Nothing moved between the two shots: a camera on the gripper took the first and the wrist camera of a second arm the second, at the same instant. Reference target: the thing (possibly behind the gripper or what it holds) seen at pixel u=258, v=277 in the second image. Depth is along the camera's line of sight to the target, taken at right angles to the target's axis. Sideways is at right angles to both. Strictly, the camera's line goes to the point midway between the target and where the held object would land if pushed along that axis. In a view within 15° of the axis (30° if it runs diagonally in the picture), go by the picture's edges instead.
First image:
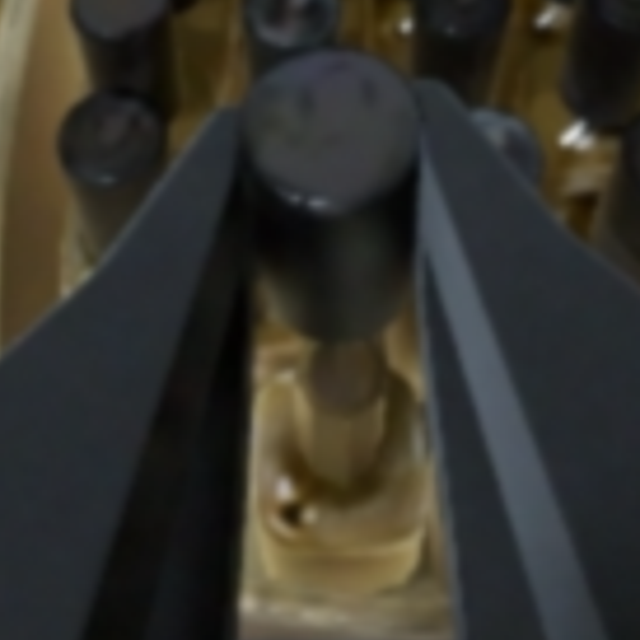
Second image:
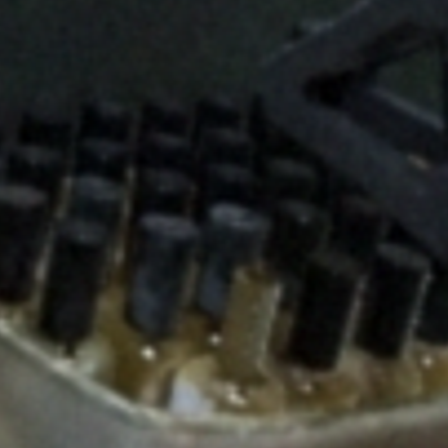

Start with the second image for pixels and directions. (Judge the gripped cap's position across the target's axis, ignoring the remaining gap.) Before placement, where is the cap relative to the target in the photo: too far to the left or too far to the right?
It's too far to the right.
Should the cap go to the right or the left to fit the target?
It should go to the left.
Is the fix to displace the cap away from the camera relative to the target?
Yes
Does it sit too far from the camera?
No.
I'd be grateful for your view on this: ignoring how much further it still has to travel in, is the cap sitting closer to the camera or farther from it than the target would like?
closer
